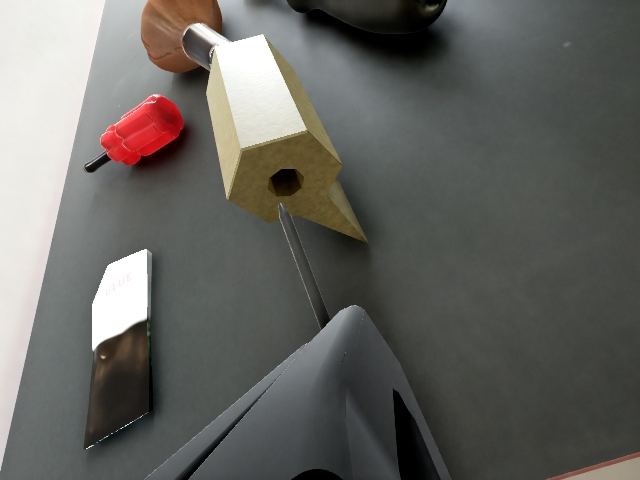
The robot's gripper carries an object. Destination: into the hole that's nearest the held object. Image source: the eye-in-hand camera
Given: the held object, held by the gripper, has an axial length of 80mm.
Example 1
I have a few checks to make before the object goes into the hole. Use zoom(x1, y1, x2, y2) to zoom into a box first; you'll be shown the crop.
zoom(160, 90, 400, 330)
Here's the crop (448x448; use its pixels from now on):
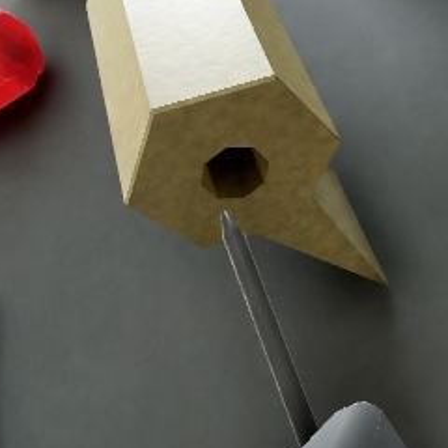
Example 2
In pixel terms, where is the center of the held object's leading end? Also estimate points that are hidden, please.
(224, 212)
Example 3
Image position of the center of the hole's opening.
(235, 173)
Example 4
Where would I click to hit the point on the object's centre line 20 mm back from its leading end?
(292, 392)
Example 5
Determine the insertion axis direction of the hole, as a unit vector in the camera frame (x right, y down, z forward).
[-0.29, -0.76, 0.58]
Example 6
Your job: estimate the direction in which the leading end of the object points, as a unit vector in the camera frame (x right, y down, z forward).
[-0.35, -0.86, 0.36]
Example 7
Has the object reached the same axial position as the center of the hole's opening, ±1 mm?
no
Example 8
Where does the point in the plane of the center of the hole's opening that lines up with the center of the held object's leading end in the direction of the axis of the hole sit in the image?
(205, 151)
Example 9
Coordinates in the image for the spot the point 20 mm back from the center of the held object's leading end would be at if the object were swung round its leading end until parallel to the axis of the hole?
(276, 376)
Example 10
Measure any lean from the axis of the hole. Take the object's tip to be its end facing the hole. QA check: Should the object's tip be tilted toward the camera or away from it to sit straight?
The tip should be tilted 14° away from the camera.
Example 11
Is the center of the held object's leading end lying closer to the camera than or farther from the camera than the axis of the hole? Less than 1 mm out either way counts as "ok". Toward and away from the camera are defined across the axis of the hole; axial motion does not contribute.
closer
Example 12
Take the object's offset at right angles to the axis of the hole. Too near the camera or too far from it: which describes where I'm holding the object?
Too near the camera.
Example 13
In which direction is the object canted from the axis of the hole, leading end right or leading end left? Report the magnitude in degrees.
left, 2 deg
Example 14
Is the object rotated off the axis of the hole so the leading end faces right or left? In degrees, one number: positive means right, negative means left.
-2
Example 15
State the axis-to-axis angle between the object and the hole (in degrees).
14 deg
